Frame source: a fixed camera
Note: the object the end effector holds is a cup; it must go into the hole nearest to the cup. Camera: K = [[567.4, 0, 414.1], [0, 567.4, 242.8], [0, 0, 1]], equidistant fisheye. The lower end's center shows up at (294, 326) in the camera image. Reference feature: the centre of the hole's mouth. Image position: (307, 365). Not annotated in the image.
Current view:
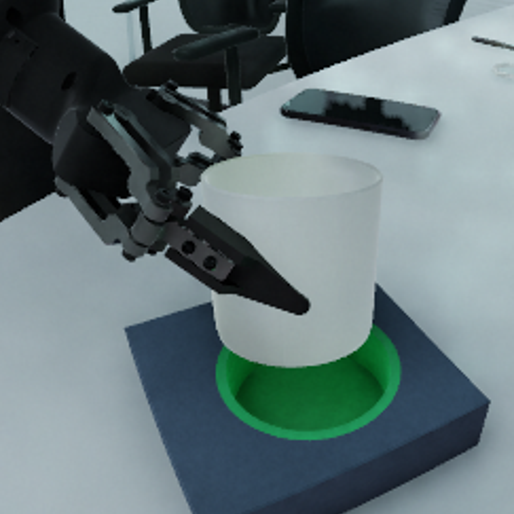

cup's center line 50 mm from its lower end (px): (292, 230)
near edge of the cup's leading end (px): (296, 369)
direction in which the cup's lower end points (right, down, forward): [-0.07, 0.93, 0.36]
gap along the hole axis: 10 mm
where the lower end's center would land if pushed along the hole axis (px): (295, 340)
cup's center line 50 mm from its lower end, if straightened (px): (289, 241)
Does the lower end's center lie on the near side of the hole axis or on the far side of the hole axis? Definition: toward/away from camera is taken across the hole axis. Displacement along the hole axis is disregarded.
far side
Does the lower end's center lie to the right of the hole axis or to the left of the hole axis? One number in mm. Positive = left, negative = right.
6
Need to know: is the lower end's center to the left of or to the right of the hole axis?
left
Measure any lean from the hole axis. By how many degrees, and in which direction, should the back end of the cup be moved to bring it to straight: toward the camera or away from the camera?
13°, toward the camera
